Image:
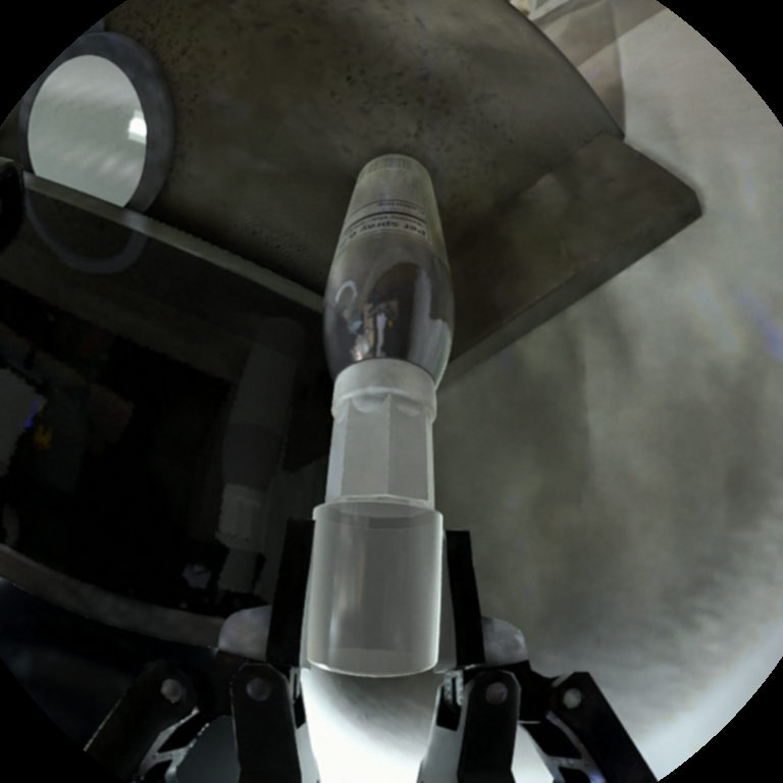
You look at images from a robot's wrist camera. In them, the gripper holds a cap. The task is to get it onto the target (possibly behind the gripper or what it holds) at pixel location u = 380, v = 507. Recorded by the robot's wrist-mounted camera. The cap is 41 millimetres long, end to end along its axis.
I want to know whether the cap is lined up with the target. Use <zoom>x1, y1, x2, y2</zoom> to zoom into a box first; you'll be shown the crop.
<zoom>220, 400, 480, 660</zoom>
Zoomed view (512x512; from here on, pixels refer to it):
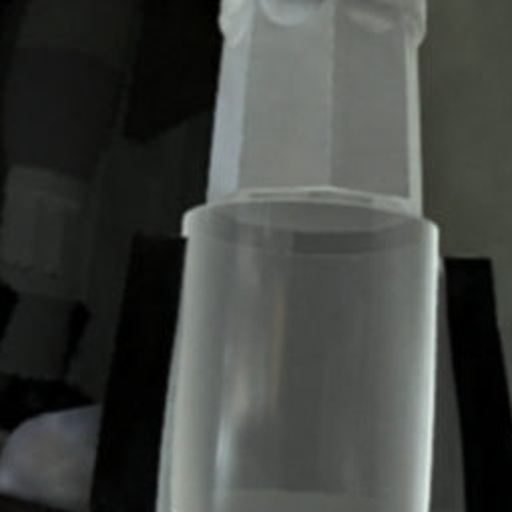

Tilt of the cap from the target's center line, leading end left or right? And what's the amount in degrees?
1° right

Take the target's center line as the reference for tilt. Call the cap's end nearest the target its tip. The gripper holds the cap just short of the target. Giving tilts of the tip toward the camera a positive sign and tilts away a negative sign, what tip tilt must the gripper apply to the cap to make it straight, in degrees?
+2°

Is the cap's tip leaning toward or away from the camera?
It's leaning away from the camera.

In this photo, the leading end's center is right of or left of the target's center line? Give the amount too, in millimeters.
1 mm left

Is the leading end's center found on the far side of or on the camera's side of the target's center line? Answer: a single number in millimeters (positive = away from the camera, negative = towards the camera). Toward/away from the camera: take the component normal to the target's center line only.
3

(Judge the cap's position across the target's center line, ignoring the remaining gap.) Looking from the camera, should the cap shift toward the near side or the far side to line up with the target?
Near side

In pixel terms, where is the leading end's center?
(310, 232)

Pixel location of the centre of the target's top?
(315, 213)

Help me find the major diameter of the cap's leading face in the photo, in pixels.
254

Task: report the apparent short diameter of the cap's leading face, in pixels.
56

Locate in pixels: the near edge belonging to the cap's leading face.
(311, 199)

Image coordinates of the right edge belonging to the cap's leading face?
(435, 235)

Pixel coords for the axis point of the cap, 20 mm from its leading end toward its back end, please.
(303, 371)

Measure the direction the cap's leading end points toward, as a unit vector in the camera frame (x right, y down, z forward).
[0.03, -0.82, 0.58]

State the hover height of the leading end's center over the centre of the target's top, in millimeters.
2

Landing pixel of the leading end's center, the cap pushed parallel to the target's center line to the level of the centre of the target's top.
(310, 217)
